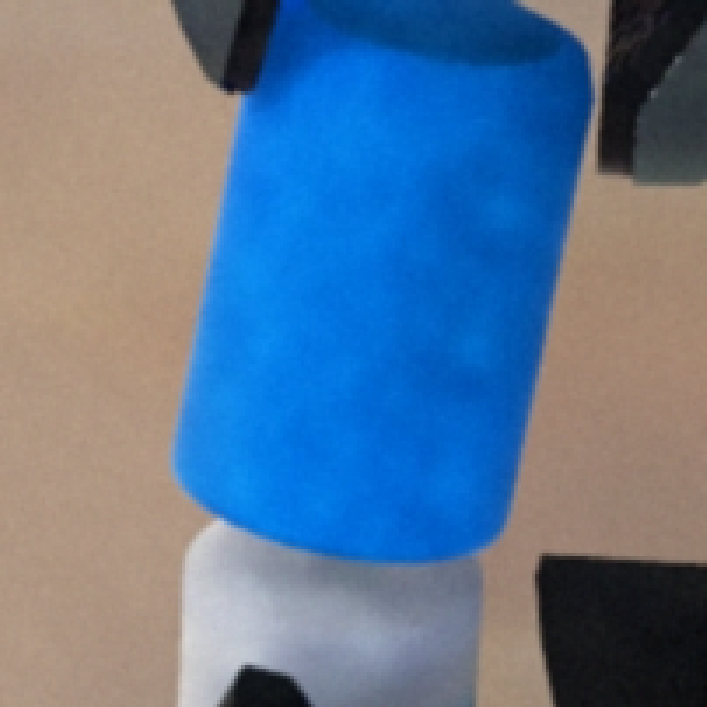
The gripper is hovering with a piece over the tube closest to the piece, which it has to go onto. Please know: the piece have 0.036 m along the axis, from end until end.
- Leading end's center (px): [339, 490]
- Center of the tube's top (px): [334, 560]
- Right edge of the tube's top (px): [486, 568]
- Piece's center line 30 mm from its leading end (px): [417, 100]
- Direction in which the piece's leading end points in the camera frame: [-0.17, 0.88, 0.44]
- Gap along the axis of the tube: 6.0 mm
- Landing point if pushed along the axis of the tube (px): [335, 562]
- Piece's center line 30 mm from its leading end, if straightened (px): [357, 117]
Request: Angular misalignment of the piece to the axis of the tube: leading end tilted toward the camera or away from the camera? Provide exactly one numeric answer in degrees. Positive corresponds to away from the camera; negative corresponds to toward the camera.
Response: -8.2
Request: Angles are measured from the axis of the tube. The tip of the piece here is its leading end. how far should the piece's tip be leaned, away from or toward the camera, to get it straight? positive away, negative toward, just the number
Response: +8.2°
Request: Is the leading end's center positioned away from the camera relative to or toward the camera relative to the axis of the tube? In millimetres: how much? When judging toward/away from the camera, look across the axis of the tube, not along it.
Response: Toward, 0.2 mm
